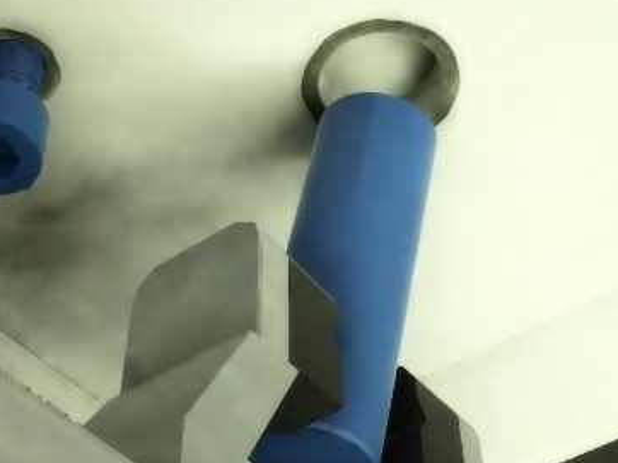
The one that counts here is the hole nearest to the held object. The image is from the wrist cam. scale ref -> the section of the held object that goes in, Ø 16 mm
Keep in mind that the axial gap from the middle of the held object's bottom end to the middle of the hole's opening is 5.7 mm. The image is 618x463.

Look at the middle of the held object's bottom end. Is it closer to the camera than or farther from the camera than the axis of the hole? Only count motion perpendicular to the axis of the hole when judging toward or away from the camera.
Farther
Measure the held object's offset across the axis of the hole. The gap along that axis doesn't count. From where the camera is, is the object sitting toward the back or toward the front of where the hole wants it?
back
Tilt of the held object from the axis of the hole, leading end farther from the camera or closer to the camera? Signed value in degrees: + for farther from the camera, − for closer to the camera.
-8
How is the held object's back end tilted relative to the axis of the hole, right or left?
Left
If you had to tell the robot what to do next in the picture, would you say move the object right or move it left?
I'd say move it right.
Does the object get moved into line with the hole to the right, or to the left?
right
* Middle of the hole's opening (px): (381, 85)
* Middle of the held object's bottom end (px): (378, 131)
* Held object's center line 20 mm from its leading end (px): (353, 249)
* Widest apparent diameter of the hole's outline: 126 px
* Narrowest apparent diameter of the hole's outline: 101 px
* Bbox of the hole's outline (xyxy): [318, 33, 443, 133]
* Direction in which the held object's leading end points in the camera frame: [0.18, -0.77, 0.61]
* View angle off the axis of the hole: 37 degrees
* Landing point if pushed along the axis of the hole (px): (376, 105)
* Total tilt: 15 degrees
